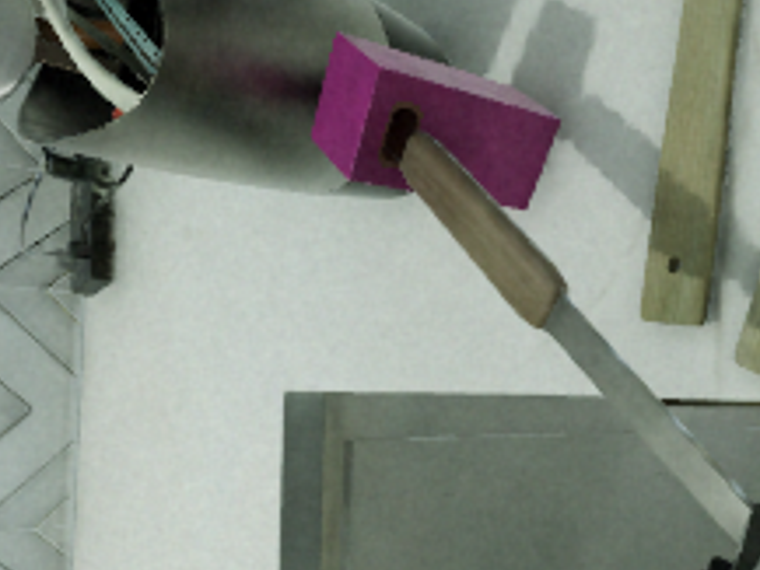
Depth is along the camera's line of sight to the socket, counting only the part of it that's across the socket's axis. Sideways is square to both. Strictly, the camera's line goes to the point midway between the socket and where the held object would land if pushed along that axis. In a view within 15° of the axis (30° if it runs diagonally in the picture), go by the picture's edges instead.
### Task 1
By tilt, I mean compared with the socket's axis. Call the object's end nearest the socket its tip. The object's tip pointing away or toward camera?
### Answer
toward
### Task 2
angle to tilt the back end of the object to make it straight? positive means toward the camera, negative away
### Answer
+4°
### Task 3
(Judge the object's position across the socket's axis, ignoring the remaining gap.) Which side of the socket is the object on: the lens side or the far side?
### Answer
the far side
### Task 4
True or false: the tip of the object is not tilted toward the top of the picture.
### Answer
False
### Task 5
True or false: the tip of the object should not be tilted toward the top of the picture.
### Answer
True
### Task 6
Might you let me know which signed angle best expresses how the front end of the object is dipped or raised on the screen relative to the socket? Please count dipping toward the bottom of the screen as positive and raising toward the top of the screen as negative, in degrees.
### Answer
-3°
